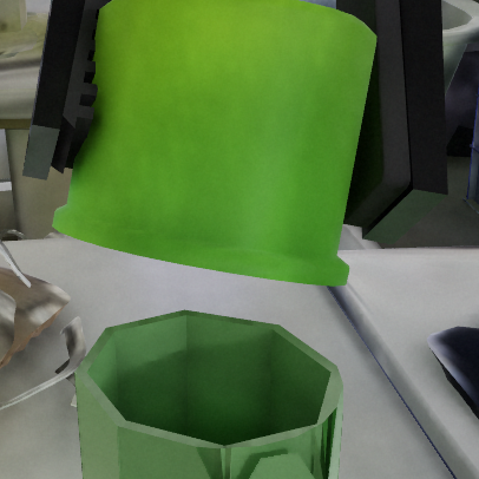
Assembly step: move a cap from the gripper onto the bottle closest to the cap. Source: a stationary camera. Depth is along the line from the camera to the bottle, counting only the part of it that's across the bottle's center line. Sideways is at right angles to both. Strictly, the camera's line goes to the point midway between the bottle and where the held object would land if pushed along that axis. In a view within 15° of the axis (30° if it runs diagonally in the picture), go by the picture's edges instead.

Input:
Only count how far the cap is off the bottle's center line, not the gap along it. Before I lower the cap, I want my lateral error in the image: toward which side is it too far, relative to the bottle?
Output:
The left.
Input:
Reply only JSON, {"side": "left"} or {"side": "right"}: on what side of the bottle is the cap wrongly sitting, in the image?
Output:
{"side": "left"}
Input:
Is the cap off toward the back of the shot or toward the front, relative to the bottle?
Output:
Toward the back
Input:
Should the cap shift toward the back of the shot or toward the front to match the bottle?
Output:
Toward the front
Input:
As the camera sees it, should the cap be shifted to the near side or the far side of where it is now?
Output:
the near side
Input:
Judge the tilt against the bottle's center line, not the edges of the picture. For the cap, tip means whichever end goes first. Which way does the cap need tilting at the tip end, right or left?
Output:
Right
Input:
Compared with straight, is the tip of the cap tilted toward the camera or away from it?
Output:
The tip is tilted 21.3° toward the camera.
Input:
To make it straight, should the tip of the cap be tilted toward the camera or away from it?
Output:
The tip should be tilted 21.3° away from the camera.
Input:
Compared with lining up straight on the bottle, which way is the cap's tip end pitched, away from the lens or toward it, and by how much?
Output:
Toward the lens, 21.3°
